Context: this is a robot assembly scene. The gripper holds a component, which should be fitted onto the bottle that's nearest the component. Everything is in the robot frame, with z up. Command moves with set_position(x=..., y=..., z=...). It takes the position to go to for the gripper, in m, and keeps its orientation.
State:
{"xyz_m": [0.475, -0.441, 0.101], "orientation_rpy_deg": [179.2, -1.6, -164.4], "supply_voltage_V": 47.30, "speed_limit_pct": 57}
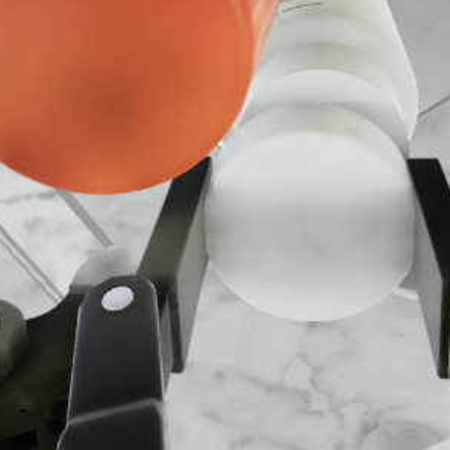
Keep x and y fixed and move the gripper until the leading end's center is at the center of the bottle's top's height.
set_position(x=0.475, y=-0.441, z=0.099)

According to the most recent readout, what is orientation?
[179.2, -1.6, -164.4]

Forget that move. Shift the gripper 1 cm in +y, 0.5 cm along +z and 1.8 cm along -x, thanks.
set_position(x=0.457, y=-0.431, z=0.106)
